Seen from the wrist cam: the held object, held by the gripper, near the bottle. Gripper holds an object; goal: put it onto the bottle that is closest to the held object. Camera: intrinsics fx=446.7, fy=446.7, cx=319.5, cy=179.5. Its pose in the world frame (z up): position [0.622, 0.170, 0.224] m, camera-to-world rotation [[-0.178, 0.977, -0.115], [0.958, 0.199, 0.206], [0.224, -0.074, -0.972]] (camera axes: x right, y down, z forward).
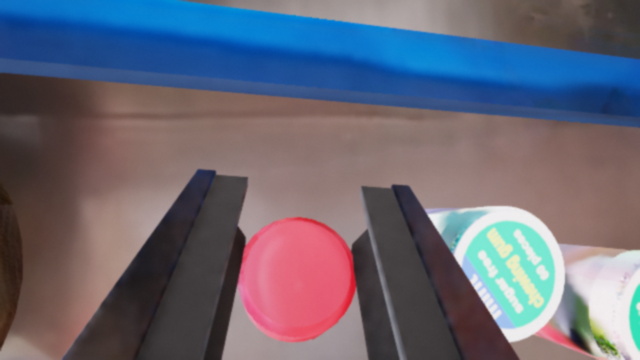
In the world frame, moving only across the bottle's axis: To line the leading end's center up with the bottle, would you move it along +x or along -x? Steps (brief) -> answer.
Move right ≈ 6.8 mm, along [-0.18, 0.98, 0.00]
Move down in the image ≈ 6.9 mm, along [0.98, 0.18, 0.00]
x: 6.8 × -0.18 + 6.9 × 0.98 = 5.5 mm
So: +x

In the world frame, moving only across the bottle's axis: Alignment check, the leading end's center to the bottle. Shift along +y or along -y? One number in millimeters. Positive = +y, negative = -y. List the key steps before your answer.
Move right ≈ 6.8 mm, along [-0.18, 0.98, 0.00]
Move down in the image ≈ 6.9 mm, along [0.98, 0.18, 0.00]
y: 6.8 × 0.98 + 6.9 × 0.18 = 7.9 mm
So: 7.9

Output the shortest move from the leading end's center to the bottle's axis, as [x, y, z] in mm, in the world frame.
[5.5, 7.9, 0.0]

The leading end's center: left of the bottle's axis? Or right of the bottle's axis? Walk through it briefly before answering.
Leading end at [294, 286], bottle at [307, 300]
Gap along the axis ≈ 14.5 mm
Pushed straight on, it lands at [286, 279]
Its miss has a component of 21.7 px left
Scale that way ≈ 3.21 px/mm
Offset = 21.7 / 3.21 = 6.8 mm
So: left

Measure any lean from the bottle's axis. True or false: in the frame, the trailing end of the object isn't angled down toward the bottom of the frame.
True

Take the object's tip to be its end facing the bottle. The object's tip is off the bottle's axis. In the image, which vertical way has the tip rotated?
Down

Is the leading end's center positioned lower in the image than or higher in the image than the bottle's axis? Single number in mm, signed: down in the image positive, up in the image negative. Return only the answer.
-6.9

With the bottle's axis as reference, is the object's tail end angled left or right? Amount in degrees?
left, 6 deg

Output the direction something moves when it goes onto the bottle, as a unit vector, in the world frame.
[0.00, 0.00, -1.00]
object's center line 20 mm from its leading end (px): [298, 270]
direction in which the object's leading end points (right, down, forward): [-0.10, 0.40, 0.91]
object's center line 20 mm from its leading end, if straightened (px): [308, 300]
